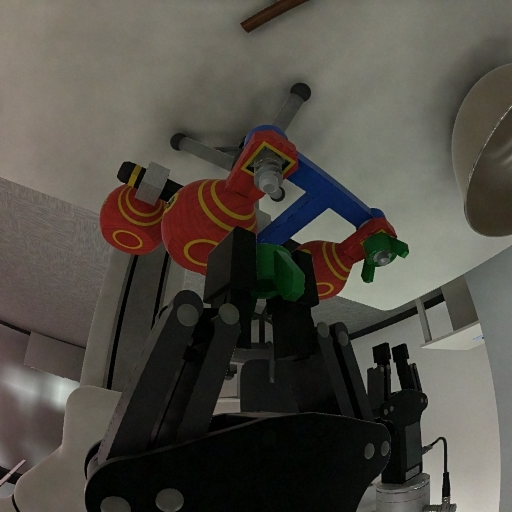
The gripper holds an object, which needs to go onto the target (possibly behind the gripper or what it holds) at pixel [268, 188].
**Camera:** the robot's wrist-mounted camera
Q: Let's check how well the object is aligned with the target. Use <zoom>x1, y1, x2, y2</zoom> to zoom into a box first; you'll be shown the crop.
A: <zoom>180, 140, 380, 340</zoom>
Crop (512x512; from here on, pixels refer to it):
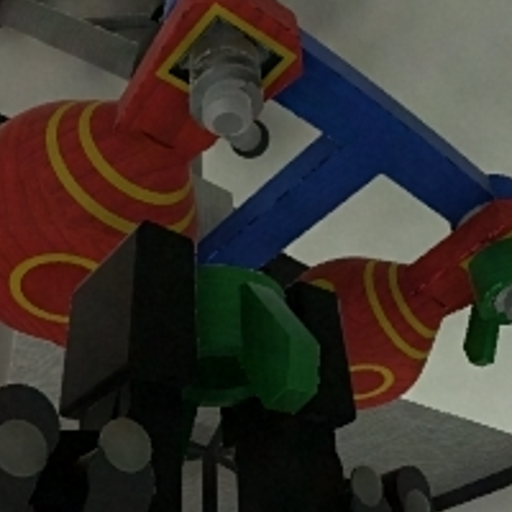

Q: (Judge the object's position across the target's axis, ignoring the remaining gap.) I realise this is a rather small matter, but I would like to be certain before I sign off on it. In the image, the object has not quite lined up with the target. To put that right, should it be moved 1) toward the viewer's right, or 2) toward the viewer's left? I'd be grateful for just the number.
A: 1

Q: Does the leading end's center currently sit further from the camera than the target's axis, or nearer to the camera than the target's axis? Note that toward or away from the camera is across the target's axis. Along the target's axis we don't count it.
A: further

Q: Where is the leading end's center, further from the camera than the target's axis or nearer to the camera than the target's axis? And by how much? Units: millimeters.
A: 7.5 mm further

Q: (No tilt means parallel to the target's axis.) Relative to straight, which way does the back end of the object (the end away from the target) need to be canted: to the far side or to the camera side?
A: Camera side

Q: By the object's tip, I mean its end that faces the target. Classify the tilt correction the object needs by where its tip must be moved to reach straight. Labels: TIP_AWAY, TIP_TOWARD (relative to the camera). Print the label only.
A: TIP_AWAY
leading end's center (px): [213, 300]
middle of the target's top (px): [227, 124]
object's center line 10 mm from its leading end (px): [215, 373]
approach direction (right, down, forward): [0.00, -0.83, 0.56]
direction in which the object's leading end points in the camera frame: [-0.01, -0.87, 0.50]
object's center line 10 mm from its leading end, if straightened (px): [215, 370]
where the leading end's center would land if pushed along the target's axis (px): [211, 163]
